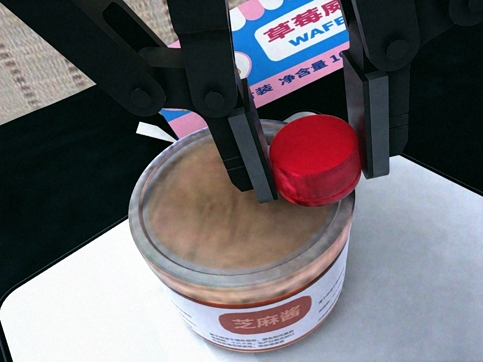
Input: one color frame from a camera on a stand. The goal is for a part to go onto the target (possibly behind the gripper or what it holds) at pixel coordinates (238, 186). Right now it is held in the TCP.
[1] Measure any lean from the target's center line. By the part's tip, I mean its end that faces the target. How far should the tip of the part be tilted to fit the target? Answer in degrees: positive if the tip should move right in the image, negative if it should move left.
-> -8°

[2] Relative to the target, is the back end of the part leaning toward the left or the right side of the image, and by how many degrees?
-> Toward the left side, 8 degrees

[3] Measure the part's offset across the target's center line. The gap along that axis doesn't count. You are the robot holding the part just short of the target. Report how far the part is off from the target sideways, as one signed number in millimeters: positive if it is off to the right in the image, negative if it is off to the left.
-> +29.2 mm

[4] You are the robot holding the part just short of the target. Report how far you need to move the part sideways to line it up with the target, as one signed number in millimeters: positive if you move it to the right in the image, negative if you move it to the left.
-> -29.2 mm

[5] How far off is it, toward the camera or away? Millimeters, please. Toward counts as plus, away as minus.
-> +3.7 mm

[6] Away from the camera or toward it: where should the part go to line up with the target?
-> Away from it

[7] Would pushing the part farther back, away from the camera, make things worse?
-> No
